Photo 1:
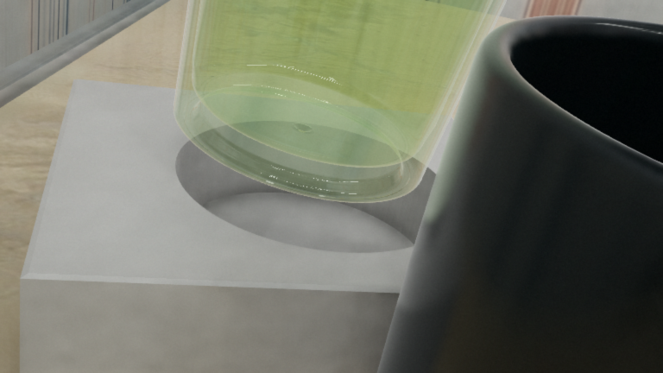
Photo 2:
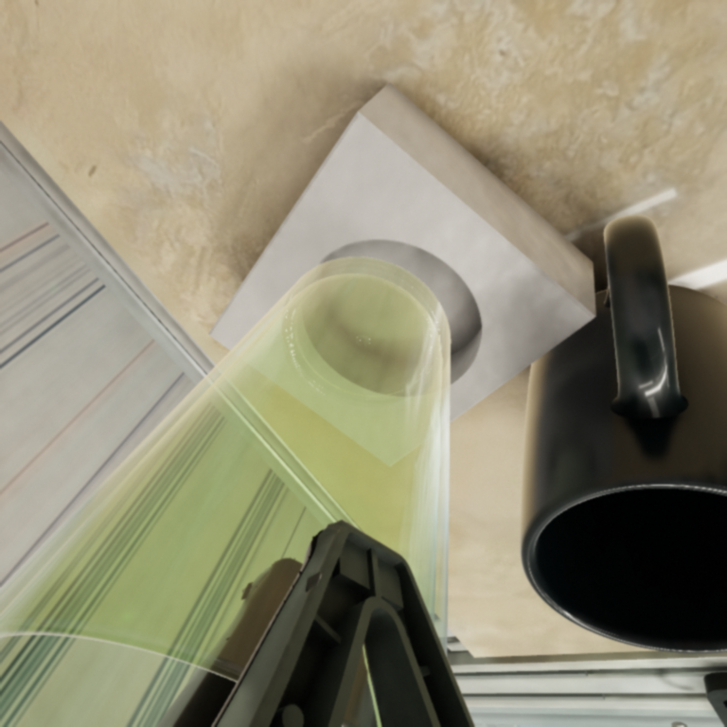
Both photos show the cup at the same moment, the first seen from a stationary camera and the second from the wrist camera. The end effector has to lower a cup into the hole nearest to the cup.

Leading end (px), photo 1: (299, 140)
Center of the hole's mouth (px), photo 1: (317, 177)
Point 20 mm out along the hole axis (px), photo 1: (332, 99)
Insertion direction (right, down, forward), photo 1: [-0.18, 0.88, 0.44]
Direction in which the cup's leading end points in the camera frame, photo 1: [-0.28, 0.87, 0.41]
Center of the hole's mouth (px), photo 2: (388, 325)
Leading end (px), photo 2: (364, 335)
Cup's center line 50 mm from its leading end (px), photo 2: (329, 422)
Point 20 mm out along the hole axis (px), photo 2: (373, 357)
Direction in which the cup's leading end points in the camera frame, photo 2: [0.21, -0.54, 0.82]
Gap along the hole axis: 7.2 mm
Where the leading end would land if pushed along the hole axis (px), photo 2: (370, 324)
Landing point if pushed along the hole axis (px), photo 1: (294, 166)
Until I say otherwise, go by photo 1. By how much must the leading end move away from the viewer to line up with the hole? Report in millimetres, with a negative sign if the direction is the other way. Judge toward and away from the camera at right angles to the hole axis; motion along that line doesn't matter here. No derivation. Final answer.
-3.6
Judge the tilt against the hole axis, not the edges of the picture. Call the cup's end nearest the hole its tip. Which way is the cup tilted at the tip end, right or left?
Left
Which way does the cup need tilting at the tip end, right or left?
Right
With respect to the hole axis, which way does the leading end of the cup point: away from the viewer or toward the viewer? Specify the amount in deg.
Toward, 1°
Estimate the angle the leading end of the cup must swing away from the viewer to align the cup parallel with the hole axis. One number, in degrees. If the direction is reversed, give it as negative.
1
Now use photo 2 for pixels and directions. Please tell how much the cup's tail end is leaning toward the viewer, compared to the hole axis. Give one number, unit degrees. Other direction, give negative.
6
